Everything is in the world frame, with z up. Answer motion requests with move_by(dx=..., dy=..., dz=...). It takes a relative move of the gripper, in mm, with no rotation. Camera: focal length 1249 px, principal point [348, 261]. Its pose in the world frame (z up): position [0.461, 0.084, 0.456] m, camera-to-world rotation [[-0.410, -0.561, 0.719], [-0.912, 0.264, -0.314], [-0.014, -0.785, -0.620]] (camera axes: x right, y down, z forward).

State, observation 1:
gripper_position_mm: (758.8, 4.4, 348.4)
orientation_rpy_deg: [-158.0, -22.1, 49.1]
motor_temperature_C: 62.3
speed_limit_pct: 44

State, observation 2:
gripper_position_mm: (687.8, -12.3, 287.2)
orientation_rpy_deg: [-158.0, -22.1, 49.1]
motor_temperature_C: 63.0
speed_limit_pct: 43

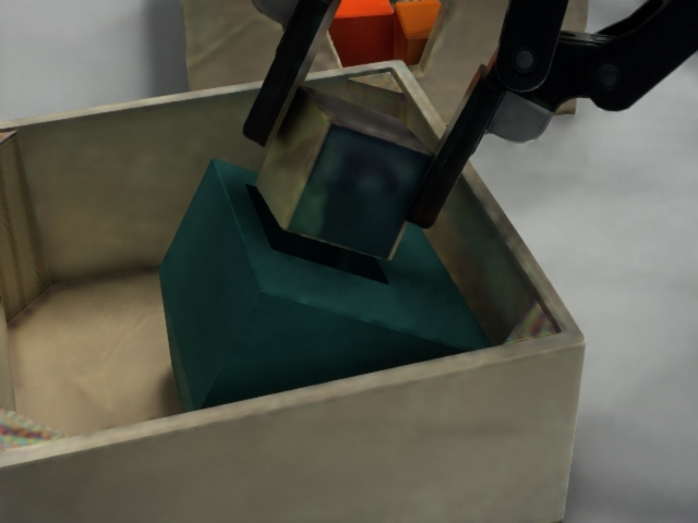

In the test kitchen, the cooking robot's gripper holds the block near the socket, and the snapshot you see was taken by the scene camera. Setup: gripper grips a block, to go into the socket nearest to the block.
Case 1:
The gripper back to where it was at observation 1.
move_by(dx=71.0, dy=16.7, dz=61.2)
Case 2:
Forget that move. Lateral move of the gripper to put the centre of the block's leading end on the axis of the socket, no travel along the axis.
move_by(dx=2.4, dy=-1.7, dz=-1.0)
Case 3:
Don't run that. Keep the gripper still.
move_by(dx=0.0, dy=0.0, dz=0.0)
